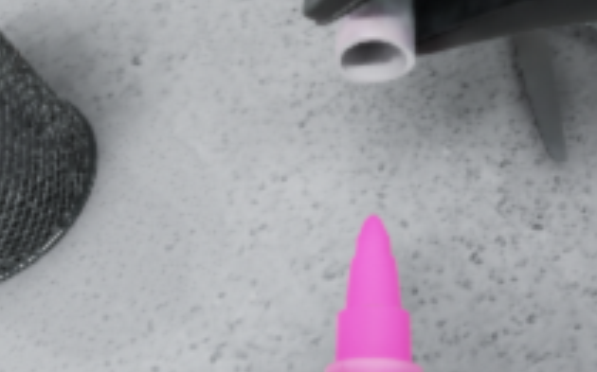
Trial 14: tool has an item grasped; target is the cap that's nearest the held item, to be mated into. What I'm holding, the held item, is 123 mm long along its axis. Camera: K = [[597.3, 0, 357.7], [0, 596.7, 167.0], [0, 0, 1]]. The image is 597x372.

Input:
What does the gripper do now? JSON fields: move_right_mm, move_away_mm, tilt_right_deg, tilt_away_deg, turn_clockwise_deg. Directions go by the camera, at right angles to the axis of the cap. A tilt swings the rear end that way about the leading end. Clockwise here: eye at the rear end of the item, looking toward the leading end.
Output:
{"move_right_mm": 0.3, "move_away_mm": -3.2, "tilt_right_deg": 0, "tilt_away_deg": 2, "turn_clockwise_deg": 0}
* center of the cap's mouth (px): [373, 61]
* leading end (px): [373, 215]
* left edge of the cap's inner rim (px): [340, 61]
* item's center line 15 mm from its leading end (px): [373, 302]
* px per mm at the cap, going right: 5.3
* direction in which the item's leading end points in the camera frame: [0.01, -0.88, 0.47]
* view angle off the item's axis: 66.5°
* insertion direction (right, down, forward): [0.01, -0.90, 0.44]
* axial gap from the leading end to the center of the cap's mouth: 30.0 mm
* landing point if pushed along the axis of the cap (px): [372, 71]
